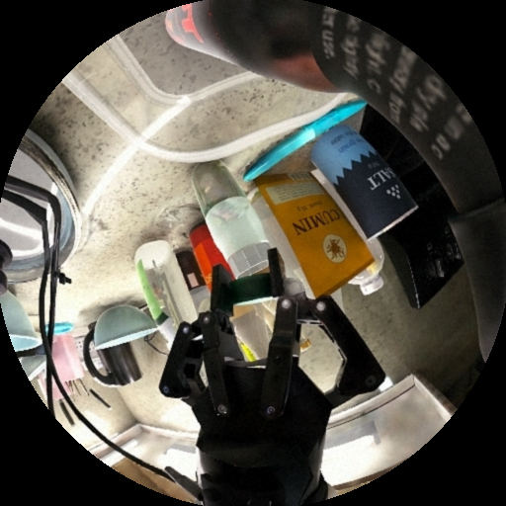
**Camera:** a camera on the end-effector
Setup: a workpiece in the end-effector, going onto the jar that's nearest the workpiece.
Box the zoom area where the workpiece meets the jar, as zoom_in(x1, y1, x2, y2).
zoom_in(190, 220, 290, 320)
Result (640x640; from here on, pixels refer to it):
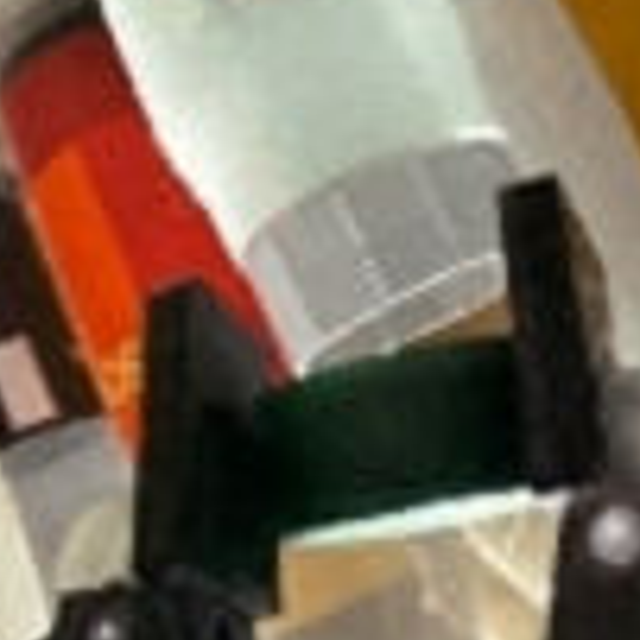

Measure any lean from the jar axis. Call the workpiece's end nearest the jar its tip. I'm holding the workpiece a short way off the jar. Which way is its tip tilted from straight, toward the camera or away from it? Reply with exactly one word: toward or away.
away

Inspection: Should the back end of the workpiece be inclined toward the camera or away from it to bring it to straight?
The back end should be inclined 6° away from the camera.

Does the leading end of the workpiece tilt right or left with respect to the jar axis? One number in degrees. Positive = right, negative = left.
14

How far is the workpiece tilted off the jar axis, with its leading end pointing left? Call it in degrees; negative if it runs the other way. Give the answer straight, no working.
-14

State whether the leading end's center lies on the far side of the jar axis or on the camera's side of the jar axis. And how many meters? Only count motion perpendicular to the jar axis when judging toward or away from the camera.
Unclear from this view: probably between 0.0010 m to the far side and 0.0230 m to the far side. A closer look or another angle would help.

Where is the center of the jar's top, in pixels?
[426, 311]

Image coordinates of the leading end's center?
[413, 380]

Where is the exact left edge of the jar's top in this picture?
[294, 377]

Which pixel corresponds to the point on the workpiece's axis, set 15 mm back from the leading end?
[437, 496]

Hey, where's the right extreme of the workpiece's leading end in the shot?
[576, 343]

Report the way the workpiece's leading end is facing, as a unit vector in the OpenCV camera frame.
[-0.20, -0.92, 0.34]

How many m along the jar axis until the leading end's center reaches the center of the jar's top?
0.0062 m

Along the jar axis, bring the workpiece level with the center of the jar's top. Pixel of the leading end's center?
[391, 336]

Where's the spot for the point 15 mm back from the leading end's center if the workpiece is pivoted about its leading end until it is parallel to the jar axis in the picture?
[467, 487]

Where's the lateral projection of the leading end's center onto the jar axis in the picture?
[449, 356]
